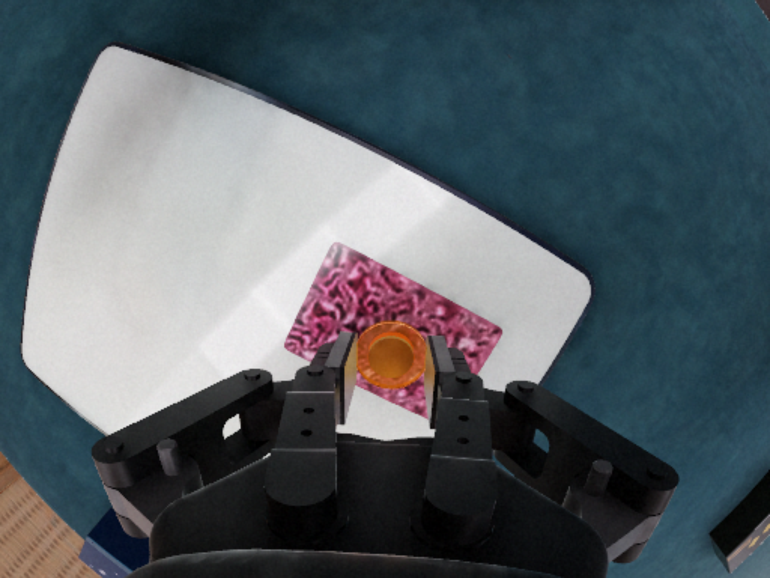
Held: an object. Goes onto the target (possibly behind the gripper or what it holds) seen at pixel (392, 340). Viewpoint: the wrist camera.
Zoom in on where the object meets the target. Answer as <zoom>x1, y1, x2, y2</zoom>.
<zoom>150, 138, 590, 578</zoom>
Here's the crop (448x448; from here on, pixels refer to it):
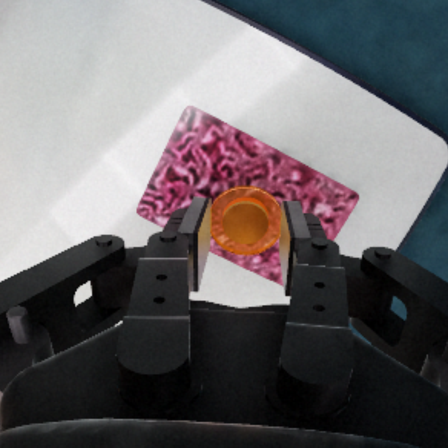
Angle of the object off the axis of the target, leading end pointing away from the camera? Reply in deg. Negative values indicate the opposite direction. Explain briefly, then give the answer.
If it were straight, the object would be seen about 21° from end-on
It's seen about 26° from end-on
Its rear end leans 26 - 21 = 5° away from the camera, so its leading end points towards the camera
=> -5
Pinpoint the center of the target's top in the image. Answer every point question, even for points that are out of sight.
(247, 205)
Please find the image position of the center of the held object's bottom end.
(245, 218)
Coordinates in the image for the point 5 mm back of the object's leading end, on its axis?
(245, 223)
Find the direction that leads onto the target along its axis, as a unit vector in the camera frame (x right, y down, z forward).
[0.03, -0.20, 0.98]
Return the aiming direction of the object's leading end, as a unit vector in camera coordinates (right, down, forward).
[0.04, -0.28, 0.96]
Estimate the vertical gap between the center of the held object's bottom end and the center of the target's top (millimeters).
17.2 mm
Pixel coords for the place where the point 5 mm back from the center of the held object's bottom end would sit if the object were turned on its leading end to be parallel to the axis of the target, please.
(245, 222)
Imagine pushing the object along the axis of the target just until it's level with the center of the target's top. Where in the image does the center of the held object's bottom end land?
(246, 204)
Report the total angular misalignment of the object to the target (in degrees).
5°
